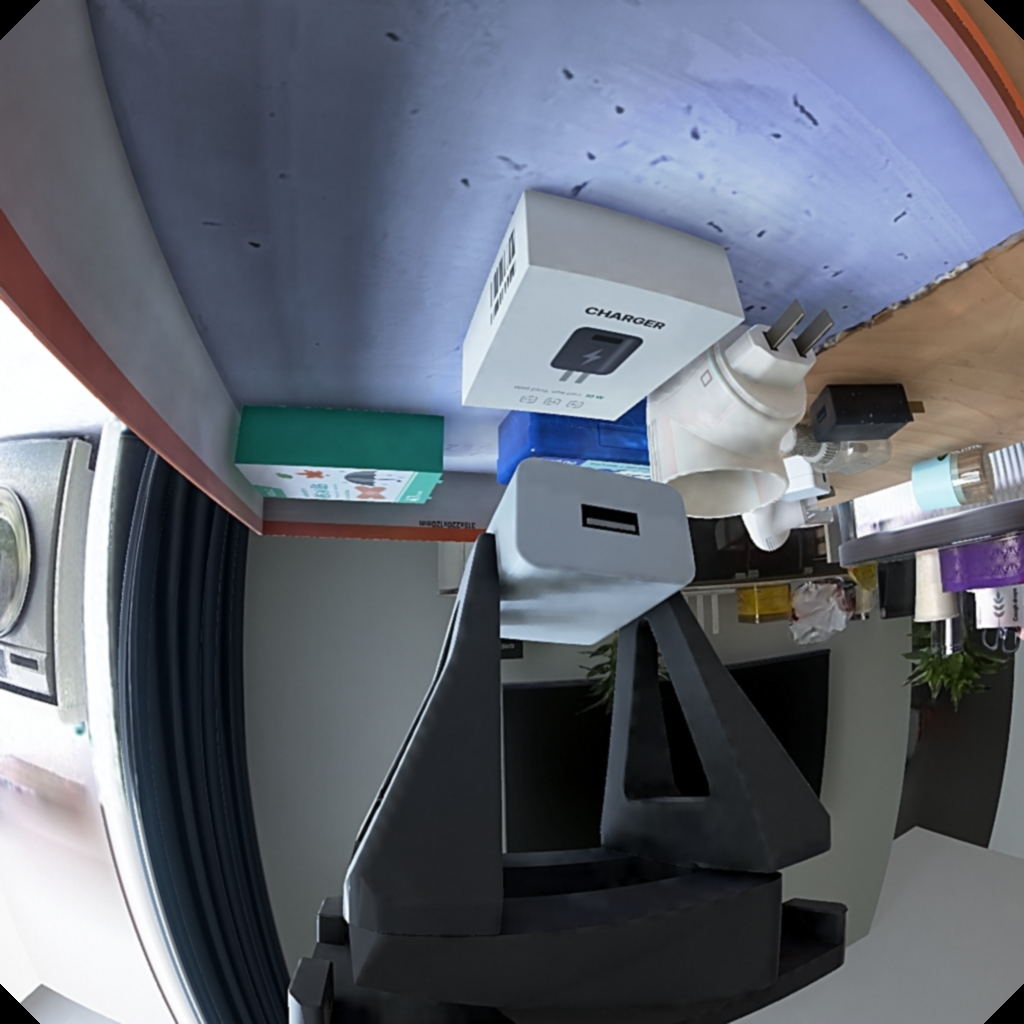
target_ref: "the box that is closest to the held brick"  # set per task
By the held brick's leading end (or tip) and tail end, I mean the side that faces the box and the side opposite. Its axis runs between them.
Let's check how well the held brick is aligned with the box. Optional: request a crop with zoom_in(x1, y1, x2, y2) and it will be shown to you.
zoom_in(270, 140, 810, 680)
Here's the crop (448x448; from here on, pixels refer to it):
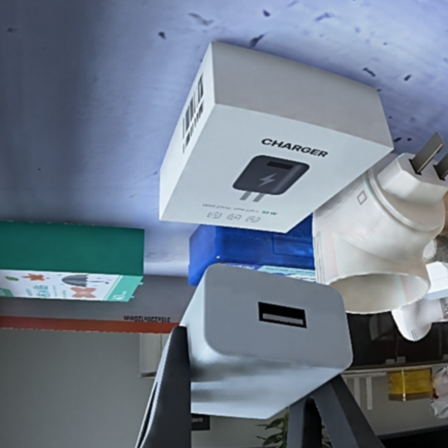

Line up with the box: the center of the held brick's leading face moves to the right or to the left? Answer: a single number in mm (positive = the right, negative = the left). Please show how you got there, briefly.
Leading end at (245, 317), box at (261, 186)
Gap along the axis ≈ 43.7 mm
Pushed straight on, it lands at (239, 188)
Its miss has a component of 22.5 px to the left
Scale that way ≈ 2.99 px/mm
Offset = 22.5 / 2.99 = 7.5 mm
=> 7.5

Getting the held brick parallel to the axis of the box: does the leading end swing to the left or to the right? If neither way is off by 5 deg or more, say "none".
none

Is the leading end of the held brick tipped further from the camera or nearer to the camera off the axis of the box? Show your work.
If it were straight, the held brick would be seen about 80° from end-on
It's seen about 61° from end-on
Its tail end leans 80 - 61 = 19° nearer to the camera, so its leading end points further from the camera
=> further

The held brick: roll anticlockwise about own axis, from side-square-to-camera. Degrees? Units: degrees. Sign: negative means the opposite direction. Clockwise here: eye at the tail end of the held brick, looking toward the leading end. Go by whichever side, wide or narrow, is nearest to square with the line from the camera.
-22

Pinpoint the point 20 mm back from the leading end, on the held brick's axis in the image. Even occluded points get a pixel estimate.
(247, 379)

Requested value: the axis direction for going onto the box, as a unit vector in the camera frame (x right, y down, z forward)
[-0.02, -0.98, 0.19]

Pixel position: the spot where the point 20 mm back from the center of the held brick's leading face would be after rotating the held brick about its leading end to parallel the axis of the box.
(248, 383)
